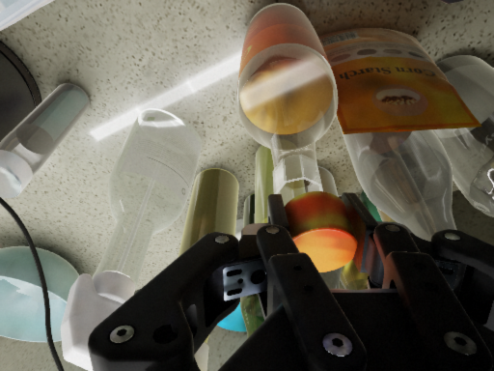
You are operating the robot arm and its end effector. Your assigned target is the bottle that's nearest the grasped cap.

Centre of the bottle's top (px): (299,196)
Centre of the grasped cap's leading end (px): (313,213)
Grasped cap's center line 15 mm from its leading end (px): (318,238)
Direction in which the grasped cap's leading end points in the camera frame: [0.00, -0.66, 0.75]
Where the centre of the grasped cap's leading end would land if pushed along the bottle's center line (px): (310,197)
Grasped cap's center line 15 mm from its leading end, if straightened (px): (317,238)
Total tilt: 2°
